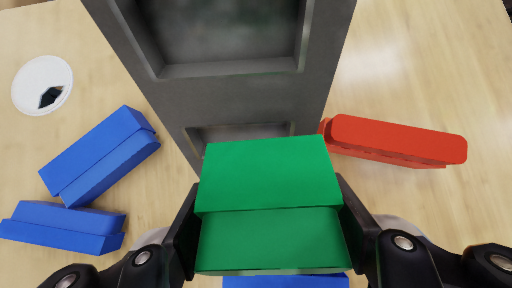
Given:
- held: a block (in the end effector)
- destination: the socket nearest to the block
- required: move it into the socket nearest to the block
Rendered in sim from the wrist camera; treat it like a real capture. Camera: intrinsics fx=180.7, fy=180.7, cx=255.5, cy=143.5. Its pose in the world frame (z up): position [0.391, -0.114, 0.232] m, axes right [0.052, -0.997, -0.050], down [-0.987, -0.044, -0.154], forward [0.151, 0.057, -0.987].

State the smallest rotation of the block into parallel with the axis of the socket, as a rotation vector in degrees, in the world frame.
[0, -1, 0]
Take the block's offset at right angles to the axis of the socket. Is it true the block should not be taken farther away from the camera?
No
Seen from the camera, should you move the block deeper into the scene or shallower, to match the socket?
Deeper
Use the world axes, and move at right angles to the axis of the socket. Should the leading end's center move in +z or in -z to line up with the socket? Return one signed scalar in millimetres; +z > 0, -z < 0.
-7
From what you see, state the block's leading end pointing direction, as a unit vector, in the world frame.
[0.86, 0.08, -0.50]
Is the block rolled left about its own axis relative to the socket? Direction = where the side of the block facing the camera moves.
yes
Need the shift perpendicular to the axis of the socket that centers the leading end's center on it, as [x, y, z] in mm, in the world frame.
[-5.5, 16.3, -7.0]
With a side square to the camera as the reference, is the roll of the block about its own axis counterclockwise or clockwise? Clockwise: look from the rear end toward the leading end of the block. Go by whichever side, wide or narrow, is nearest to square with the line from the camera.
counterclockwise
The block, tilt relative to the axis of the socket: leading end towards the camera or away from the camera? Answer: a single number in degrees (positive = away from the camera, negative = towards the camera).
+1
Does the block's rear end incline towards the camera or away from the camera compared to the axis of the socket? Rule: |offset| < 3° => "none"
none
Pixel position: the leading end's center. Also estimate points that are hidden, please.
(265,155)
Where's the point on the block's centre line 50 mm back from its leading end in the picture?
(270,249)
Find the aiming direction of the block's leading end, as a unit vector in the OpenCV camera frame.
[-0.01, -0.78, 0.63]
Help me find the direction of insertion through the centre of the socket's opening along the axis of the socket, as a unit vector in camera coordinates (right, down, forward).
[-0.01, -0.79, 0.62]
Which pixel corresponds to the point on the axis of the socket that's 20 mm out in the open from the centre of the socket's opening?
(239,167)
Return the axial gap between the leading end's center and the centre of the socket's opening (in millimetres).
17 mm
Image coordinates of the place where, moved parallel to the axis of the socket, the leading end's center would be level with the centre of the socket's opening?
(263,133)
